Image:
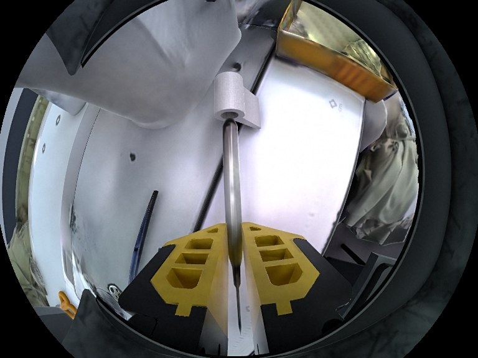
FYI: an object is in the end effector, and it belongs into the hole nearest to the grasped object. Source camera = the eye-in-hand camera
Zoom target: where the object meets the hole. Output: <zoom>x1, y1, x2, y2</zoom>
<zoom>170, 70, 270, 170</zoom>
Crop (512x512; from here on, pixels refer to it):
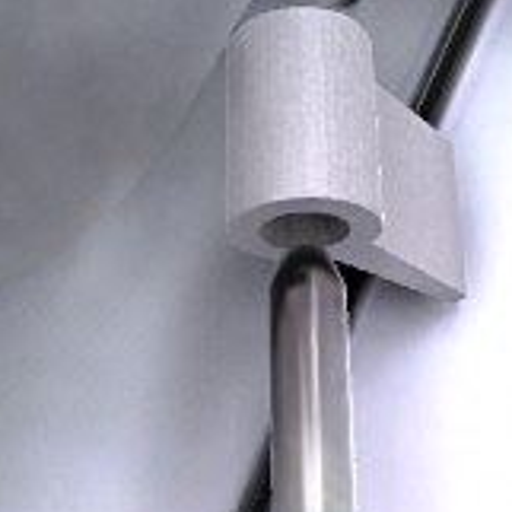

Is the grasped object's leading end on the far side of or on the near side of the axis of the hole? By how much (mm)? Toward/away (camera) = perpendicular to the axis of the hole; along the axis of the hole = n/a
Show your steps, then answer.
Leading end at (305,254), hole at (304,231)
Gap along the axis ≈ 3.2 mm
Pushed straight in, it lands at (304,231)
Its miss has a component of 0.1 px to the near side
Scale that way ≈ 3.23 px/mm
Offset = 0.1 / 3.23 = 0.0 mm
Answer: 0.0 mm

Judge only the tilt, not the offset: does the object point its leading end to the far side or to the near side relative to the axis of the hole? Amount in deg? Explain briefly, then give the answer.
If it were straight, the object would be seen about 67° from end-on
It's seen about 63° from end-on
Its back end leans 67 - 63 = 4° to the near side, so its leading end points to the far side
Answer: Far side, 4°

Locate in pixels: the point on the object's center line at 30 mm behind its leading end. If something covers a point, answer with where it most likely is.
(314,490)

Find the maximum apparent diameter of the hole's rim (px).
93 px

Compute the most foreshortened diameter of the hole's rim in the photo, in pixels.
37 px

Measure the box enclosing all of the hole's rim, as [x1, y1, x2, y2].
[258, 212, 351, 249]

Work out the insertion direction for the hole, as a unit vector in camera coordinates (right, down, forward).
[-0.05, -1.00, 0.04]

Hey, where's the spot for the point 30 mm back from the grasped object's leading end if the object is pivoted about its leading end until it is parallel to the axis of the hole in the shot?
(314,493)

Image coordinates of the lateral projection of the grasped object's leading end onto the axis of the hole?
(305,254)
